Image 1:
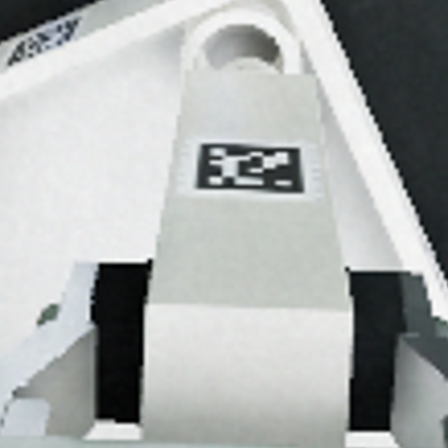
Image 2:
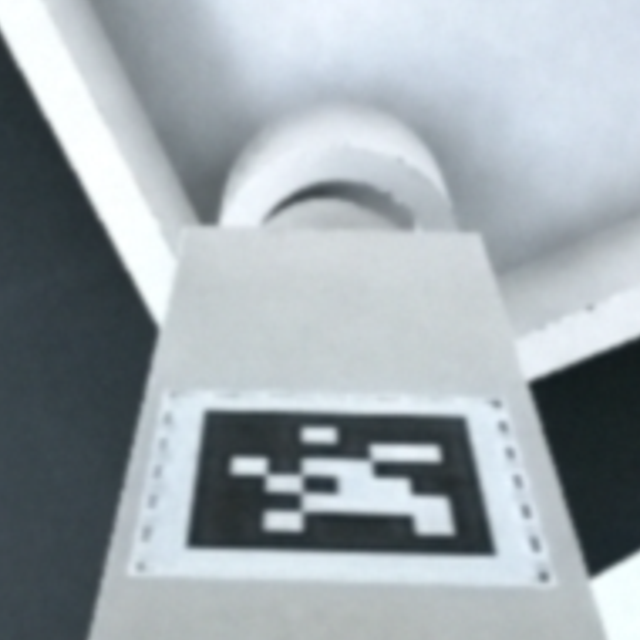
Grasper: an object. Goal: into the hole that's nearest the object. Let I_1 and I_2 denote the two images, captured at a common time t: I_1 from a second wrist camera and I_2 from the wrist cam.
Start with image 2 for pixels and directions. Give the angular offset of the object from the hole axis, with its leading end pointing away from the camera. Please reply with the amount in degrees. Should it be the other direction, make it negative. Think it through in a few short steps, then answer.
If it were straight, the object would be seen about 18° from end-on
It's seen about 21° from end-on
Its back end leans 21 - 18 = 3° further from the camera, so its leading end points nearer to the camera
So: -3

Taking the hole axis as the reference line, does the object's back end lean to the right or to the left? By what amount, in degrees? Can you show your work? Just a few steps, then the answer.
Leading end at x=323, y=276
50 mm back along its center line: x=329, y=474
If it were straight, that would be at x=329, y=453
The difference has a component of 1.7 px to the left
At about 10.97 px/mm, that's 1.7 / 10.97 = 0.2 mm
Its back end leans asin(0.2 / 50) = 0° that way
So: 0°

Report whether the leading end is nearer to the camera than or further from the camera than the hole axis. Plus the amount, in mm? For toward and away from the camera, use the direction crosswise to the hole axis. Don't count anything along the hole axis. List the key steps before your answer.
Image 2: leading end at x=323, y=276, hole at x=338, y=274
Image 1: leading end at x=247, y=94, hole at x=240, y=67
Let g be the gap along the axis, d the offset away from image 2's camera, and s the offset to the right in image 2
s ≈ -1.8 mm
In image 2 it looks 0.1 mm out along the axis: 0.31 g + 0.95 d + 0.02 s = 0.1
In image 1 it looks 6.8 mm out along the axis: 0.37 g - 0.93 d + 0.07 s = 6.8
Solving: g = 10.5 mm, d = -3.3 mm
So: 3.3 mm nearer
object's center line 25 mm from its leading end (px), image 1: x=247, y=132
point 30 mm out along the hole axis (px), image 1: x=239, y=114
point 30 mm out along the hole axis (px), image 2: x=343, y=360
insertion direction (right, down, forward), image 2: [0.02, -0.49, 0.87]
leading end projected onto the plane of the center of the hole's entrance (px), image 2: x=322, y=250
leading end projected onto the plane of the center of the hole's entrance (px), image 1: x=247, y=78
